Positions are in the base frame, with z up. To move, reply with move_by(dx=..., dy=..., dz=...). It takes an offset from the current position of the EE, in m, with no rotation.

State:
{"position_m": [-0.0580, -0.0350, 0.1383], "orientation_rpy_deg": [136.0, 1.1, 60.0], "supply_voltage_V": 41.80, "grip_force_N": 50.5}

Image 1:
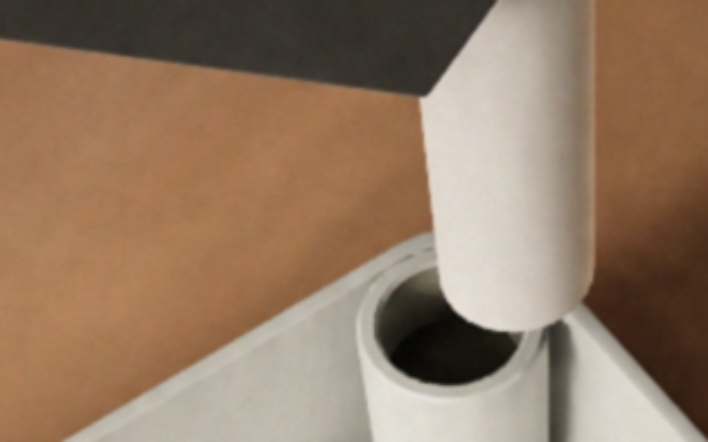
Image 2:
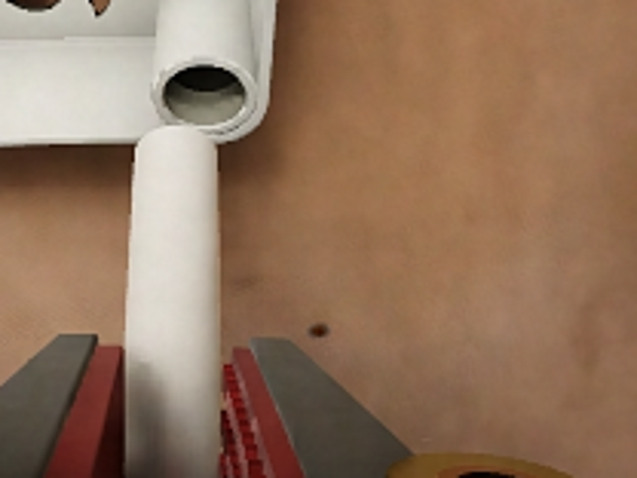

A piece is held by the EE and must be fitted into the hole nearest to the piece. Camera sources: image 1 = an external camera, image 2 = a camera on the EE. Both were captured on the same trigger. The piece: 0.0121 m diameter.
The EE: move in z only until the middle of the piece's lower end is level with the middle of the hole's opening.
move_by(dx=0.0000, dy=0.0000, dz=-0.0088)
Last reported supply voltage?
41.80 V
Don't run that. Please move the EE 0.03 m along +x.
move_by(dx=0.0300, dy=0.0000, dz=0.0000)
